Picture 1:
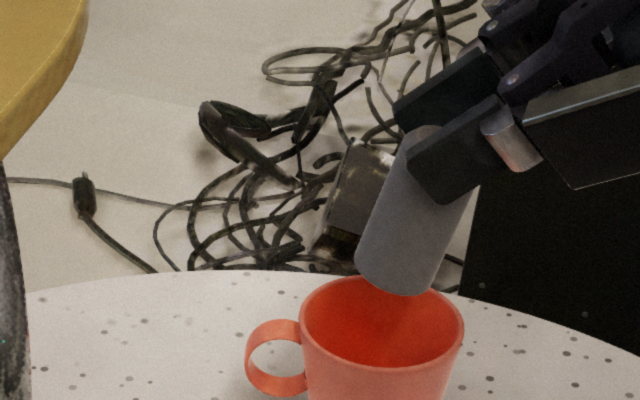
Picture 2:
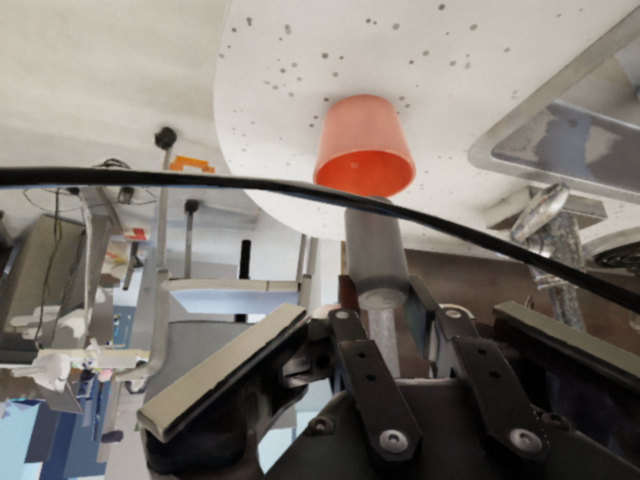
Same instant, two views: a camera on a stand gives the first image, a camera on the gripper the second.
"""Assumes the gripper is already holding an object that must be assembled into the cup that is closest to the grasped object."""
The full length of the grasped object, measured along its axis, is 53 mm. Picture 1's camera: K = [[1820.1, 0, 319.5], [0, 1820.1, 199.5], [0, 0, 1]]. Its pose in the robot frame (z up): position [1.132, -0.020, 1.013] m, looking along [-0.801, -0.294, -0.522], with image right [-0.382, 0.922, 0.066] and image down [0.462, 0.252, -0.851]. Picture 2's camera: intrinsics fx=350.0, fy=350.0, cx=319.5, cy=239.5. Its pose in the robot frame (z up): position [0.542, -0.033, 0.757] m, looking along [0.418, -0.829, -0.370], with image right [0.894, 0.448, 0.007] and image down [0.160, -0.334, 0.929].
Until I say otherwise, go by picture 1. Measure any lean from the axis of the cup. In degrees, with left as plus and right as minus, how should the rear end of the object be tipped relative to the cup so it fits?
+15°
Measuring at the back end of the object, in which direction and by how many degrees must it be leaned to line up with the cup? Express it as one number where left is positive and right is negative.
+15°
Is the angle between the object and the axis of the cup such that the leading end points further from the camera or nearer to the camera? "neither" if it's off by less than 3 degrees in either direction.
neither
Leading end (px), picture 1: (390, 274)
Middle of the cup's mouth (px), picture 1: (381, 320)
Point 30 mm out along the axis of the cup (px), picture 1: (389, 247)
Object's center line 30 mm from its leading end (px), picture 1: (422, 202)
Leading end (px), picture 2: (369, 211)
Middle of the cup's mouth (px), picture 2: (363, 179)
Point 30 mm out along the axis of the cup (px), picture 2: (366, 228)
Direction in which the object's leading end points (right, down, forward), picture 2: [-0.01, -0.80, 0.60]
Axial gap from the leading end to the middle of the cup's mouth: 20.4 mm
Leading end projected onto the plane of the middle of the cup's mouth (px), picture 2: (367, 178)
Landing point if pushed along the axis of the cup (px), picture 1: (385, 323)
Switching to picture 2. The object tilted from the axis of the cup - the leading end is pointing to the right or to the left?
Left
